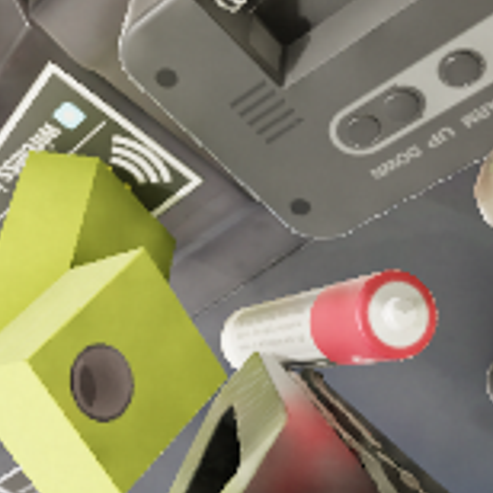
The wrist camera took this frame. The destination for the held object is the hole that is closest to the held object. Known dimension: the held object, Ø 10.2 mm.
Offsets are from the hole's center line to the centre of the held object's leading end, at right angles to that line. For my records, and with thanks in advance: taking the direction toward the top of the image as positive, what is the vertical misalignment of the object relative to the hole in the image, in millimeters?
+2.7 mm

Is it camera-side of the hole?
No.

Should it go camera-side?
Yes.

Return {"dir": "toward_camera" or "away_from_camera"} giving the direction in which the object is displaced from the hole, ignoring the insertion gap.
{"dir": "away_from_camera"}

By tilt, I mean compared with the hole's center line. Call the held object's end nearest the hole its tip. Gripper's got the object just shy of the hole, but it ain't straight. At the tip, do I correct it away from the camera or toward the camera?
Toward
